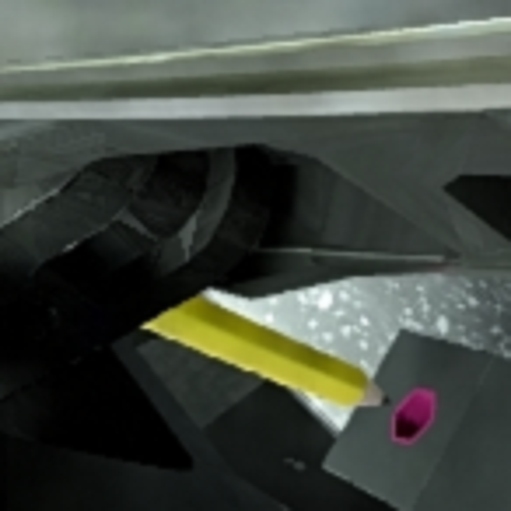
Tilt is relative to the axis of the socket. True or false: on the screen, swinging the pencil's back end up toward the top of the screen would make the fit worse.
False
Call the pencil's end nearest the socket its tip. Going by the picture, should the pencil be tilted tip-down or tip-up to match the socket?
tip-down
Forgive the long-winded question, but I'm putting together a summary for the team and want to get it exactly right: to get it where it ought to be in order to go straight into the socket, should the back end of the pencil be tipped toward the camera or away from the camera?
Away
